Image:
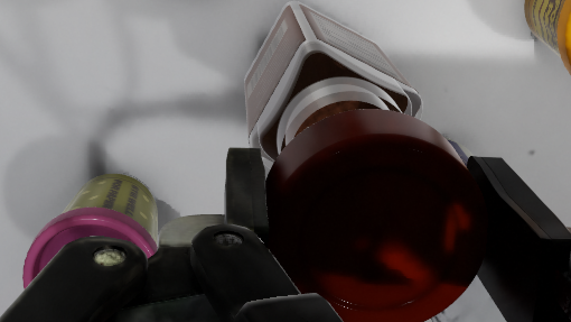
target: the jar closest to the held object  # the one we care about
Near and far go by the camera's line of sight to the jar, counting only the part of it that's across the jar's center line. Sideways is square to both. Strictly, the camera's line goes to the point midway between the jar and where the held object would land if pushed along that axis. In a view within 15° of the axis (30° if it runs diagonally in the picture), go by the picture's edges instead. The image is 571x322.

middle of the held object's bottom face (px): (364, 205)
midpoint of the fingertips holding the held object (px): (359, 187)
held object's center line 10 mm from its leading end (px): (374, 229)
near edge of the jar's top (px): (323, 96)
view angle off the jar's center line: 23°
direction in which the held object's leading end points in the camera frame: [0.01, -0.26, 0.96]
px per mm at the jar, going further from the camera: 3.4
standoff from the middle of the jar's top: 0.048 m
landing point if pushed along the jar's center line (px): (334, 130)
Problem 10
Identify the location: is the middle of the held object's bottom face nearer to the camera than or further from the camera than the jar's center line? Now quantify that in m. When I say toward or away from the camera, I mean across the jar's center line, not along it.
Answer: nearer, 0.009 m
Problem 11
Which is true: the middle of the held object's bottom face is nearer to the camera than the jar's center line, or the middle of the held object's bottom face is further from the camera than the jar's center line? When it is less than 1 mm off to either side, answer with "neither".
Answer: nearer
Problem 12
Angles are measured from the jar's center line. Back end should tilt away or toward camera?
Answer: toward
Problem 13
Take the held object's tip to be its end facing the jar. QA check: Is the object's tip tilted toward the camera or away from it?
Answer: The tip is tilted 5° toward the camera.
